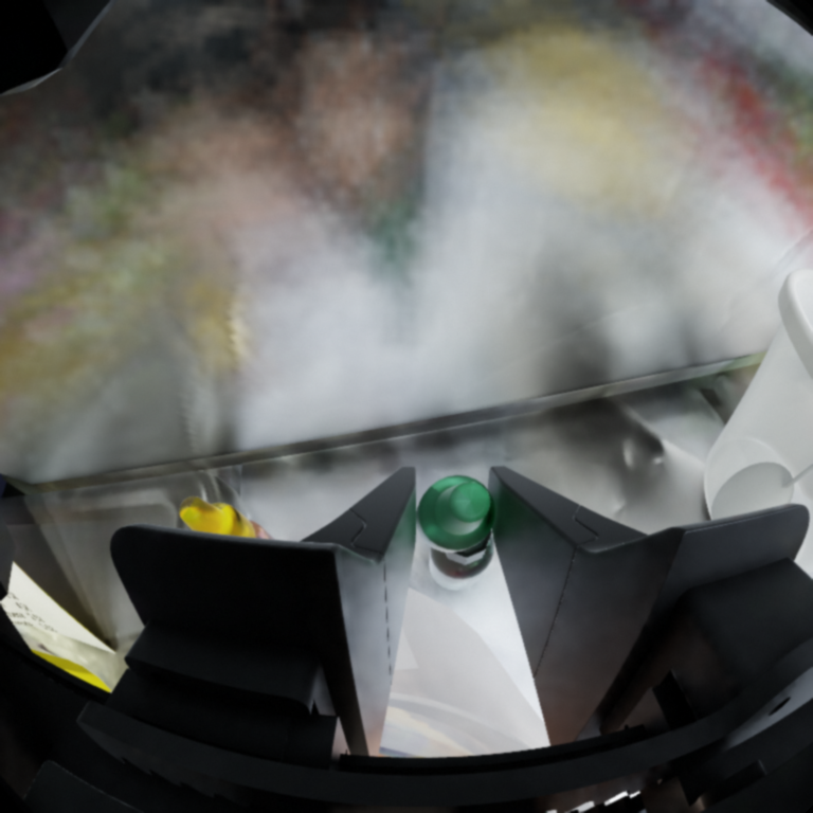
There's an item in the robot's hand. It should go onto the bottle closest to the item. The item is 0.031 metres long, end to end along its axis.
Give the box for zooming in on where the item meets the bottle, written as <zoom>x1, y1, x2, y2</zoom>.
<zoom>360, 420, 540, 600</zoom>
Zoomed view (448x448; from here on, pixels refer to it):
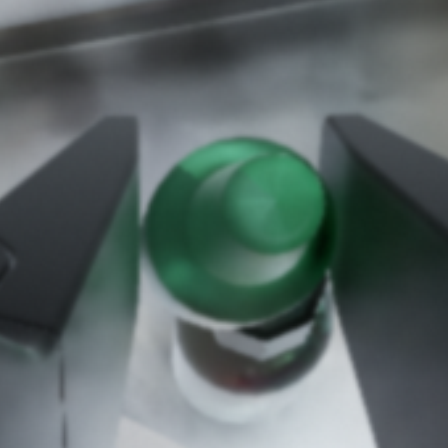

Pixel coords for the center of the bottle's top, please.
x=263, y=279

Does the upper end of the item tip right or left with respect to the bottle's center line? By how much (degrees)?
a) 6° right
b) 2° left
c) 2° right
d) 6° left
a

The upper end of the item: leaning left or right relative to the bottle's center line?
right

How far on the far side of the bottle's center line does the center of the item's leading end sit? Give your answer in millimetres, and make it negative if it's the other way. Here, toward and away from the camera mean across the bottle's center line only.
0.7

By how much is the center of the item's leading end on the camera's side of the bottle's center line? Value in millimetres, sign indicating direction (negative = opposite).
-0.7

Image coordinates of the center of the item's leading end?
x=227, y=242

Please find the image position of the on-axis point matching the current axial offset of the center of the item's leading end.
x=267, y=250

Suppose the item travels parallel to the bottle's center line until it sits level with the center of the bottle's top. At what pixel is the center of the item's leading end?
x=226, y=271

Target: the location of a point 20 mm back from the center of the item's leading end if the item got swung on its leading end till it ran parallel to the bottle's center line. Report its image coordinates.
x=227, y=175

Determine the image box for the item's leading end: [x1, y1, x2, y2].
[138, 157, 314, 330]

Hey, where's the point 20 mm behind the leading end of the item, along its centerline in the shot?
x=245, y=215

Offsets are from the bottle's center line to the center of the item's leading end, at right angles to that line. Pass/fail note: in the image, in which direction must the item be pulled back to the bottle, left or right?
Right

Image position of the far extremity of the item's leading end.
x=235, y=156

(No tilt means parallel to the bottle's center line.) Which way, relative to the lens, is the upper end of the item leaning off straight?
Toward the lens

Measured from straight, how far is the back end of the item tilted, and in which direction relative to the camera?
11°, toward the camera

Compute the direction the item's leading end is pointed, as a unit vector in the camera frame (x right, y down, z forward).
[0.02, 0.40, 0.92]
